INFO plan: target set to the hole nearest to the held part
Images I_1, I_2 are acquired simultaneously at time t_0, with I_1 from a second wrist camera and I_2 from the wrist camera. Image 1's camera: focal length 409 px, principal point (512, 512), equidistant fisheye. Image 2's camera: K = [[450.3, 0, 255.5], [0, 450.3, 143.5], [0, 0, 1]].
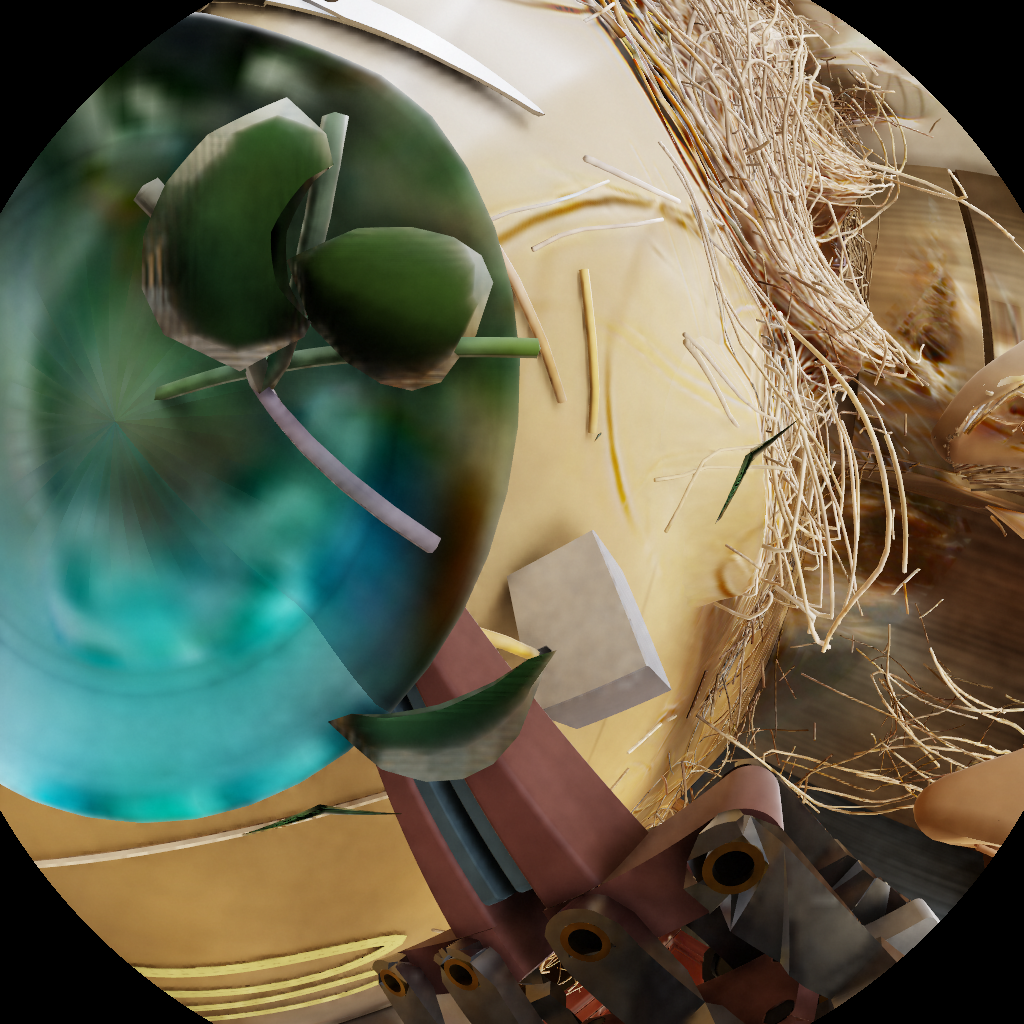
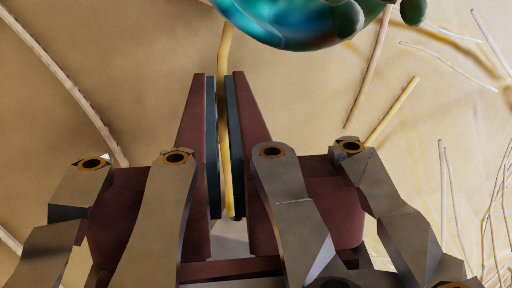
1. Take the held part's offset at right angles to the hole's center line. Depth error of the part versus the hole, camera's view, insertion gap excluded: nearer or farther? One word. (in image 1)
farther

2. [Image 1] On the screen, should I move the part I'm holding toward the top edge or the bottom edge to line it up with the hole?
top

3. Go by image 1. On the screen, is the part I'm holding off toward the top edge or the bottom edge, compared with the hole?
bottom

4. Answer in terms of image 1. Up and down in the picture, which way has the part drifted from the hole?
Down

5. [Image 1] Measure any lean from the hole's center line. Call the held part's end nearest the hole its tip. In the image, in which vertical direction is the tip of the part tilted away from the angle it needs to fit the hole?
Up

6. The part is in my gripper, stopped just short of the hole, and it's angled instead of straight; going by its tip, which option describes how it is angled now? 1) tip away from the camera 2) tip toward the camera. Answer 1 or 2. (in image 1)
2
